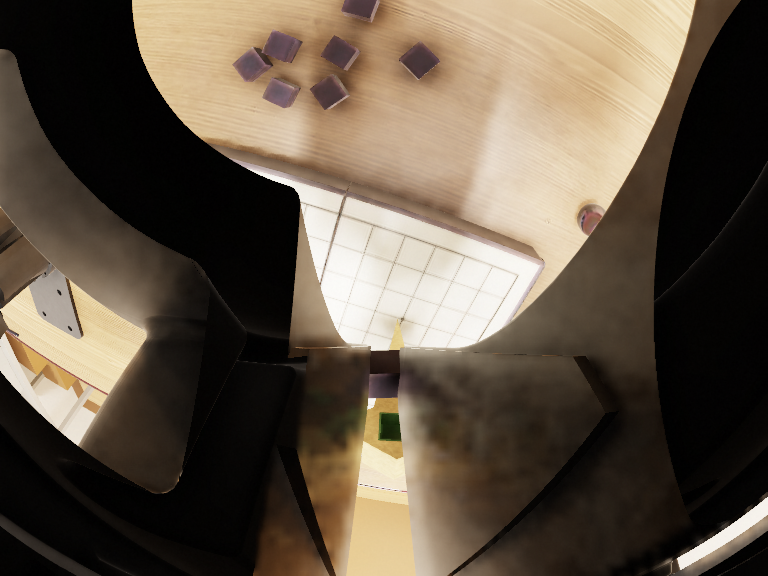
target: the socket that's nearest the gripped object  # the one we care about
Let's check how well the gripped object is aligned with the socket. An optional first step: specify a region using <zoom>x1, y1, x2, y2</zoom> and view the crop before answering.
<zoom>300, 350, 430, 480</zoom>
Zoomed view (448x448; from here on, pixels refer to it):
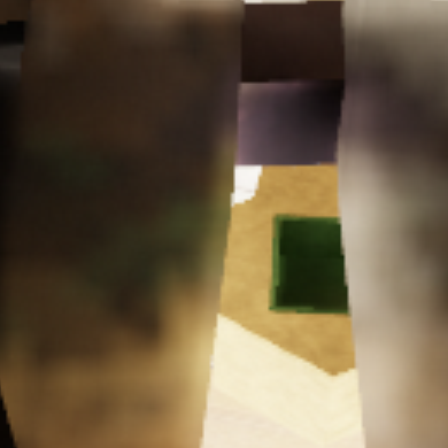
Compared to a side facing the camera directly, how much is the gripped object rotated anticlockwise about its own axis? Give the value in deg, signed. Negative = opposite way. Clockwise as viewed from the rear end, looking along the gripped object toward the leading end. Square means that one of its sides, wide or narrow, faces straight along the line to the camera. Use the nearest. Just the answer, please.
9
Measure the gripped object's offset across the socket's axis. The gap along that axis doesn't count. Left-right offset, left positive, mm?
6 mm
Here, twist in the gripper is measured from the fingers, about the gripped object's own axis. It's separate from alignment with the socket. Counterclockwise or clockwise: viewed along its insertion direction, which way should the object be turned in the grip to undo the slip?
It should be turned clockwise in the grip.
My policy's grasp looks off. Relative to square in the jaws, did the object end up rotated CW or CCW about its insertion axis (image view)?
CCW
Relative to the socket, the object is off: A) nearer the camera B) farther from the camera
B
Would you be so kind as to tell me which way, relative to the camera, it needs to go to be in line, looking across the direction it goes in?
Toward the camera
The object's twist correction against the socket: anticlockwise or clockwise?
The twist correction is clockwise.
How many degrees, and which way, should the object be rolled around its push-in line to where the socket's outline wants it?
7° clockwise.
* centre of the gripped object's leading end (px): (283, 125)
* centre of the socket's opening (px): (335, 264)
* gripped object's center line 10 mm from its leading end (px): (290, 49)
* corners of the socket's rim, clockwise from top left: (280, 219), (390, 224), (393, 311), (276, 306)
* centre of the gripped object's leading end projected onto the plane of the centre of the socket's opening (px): (275, 231)
